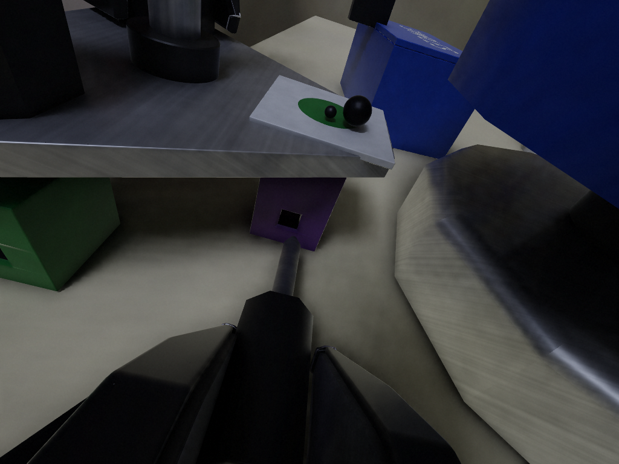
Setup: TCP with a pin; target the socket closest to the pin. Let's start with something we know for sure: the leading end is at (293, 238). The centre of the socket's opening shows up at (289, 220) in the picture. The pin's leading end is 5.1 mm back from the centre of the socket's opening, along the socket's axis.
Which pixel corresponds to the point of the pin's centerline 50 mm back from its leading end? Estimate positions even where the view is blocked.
(255, 425)
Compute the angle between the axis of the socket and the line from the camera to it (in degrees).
41.0°
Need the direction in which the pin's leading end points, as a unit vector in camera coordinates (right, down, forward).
[0.07, -0.54, 0.84]
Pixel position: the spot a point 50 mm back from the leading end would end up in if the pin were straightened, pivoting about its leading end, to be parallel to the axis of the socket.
(246, 443)
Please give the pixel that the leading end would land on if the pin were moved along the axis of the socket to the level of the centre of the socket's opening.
(296, 227)
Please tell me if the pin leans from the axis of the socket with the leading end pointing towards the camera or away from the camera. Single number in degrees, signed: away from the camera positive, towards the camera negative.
9.7
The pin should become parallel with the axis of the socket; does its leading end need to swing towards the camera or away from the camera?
towards
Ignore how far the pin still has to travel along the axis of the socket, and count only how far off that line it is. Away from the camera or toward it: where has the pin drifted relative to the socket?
Away from it
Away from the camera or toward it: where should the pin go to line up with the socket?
Toward it
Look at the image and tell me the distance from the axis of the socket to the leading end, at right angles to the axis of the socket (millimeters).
3.1 mm
